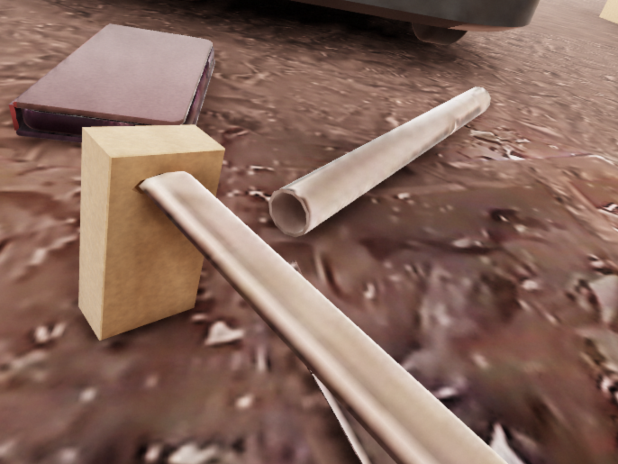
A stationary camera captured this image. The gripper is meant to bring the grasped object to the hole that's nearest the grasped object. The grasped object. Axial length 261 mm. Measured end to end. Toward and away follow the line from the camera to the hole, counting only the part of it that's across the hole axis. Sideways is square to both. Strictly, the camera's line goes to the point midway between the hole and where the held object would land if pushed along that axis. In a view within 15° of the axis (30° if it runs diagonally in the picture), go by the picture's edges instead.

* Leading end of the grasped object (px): (165, 180)
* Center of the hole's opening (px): (160, 182)
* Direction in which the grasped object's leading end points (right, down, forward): [-0.65, -0.53, 0.54]
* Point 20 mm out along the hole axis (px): (202, 224)
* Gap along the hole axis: 0.8 mm
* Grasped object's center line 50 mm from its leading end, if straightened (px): (292, 303)

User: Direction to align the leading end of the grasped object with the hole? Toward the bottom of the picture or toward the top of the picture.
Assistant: Down

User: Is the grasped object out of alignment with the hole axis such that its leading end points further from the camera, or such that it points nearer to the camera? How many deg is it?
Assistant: Further, 1°
